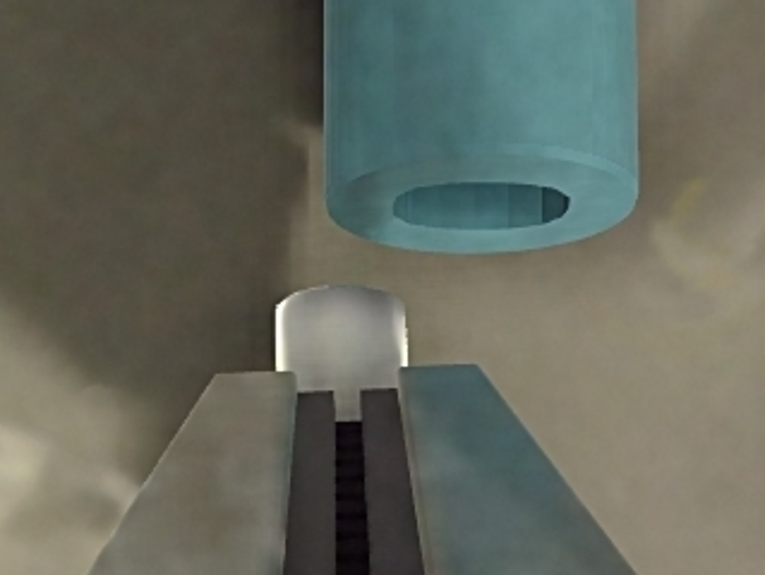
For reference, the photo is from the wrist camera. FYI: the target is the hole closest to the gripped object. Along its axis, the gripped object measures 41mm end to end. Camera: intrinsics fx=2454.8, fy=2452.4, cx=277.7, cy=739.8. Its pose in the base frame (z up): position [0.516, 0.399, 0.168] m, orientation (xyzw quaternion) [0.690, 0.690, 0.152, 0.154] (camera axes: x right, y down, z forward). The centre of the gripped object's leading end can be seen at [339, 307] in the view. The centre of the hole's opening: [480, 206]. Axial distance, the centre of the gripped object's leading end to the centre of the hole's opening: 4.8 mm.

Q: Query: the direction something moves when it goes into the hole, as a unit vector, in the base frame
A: [-0.86, 0.00, -0.52]
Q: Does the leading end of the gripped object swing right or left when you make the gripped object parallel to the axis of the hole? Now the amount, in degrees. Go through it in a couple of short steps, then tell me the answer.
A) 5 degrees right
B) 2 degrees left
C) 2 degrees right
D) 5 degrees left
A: Leading end at [339, 307]
10 mm back along its center line: [345, 455]
If it were straight, that would be at [340, 469]
The difference has a component of 6.9 px right
At about 16.77 px/mm, that's 6.9 / 16.77 = 0.4 mm
Its rear end leans asin(0.4 / 10) = 2° that way, so its leading end points left
So: C
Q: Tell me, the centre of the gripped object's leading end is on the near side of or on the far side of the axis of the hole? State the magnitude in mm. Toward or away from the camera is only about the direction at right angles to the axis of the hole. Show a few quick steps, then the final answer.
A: Leading end at [339, 307], hole at [480, 206]
Gap along the axis ≈ 4.8 mm
Pushed straight in, it lands at [339, 231]
Its miss has a component of 22.2 px to the far side
Scale that way ≈ 5.29 px/mm
Offset = 22.2 / 5.29 = 4.2 mm
So: far side, 4.2 mm
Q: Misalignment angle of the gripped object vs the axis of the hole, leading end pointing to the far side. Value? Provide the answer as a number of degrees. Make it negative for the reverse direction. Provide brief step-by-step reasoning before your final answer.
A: If it were straight, the gripped object would be seen about 74° from end-on
It's seen about 60° from end-on
Its rear end leans 74 - 60 = 14° to the near side, so its leading end points to the far side
So: 14
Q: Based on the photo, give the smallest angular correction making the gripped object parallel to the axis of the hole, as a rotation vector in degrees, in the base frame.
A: [1, 14, -1]
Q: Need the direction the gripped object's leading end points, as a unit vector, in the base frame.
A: [-0.70, -0.03, -0.71]
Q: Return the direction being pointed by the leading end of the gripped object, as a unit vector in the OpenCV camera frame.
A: [-0.03, -0.94, 0.35]
